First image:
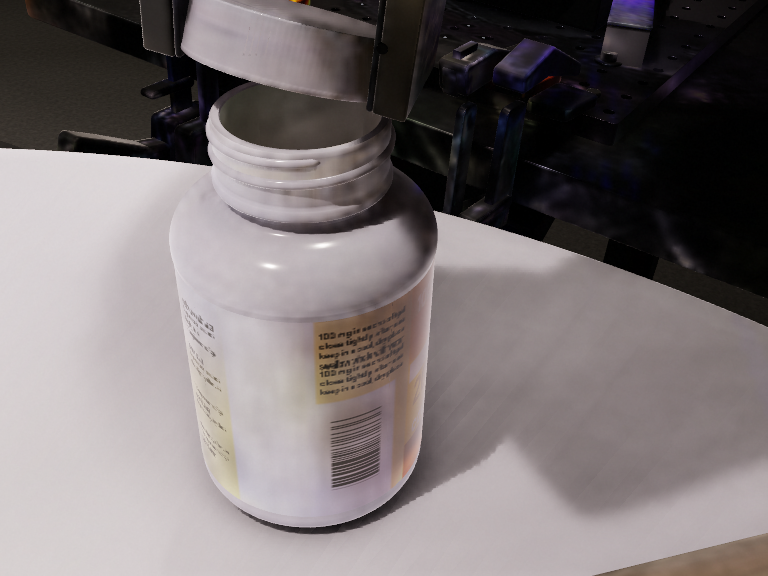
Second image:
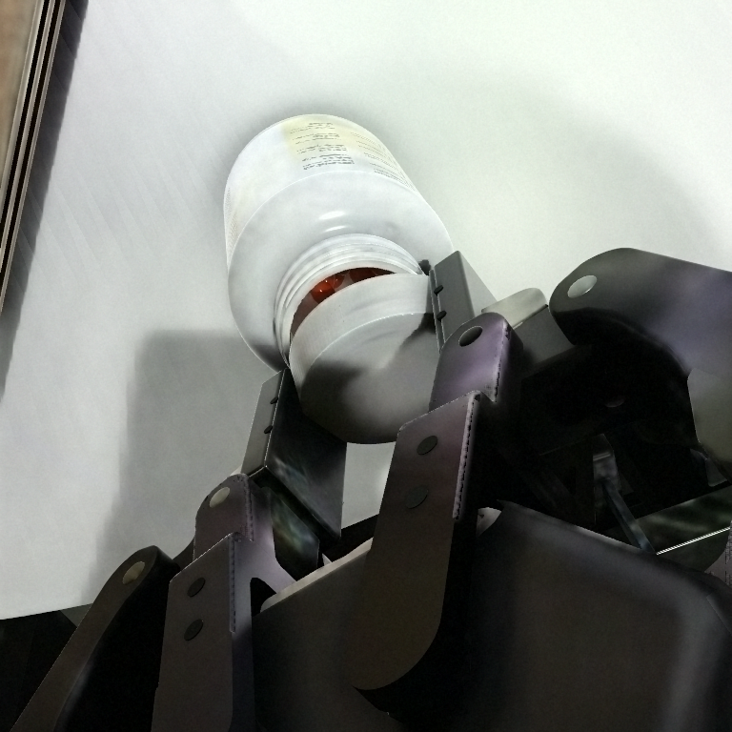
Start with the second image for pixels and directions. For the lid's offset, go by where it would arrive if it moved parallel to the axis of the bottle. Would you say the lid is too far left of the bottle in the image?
No
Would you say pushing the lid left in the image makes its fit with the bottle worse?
No
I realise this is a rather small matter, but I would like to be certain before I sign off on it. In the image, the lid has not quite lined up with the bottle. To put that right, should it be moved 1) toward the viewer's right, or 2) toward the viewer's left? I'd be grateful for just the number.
2
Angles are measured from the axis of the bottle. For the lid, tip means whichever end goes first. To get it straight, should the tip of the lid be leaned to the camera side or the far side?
Lean it 20° to the far side.
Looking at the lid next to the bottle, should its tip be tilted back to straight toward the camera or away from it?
Its tip should be tilted back away from the camera.
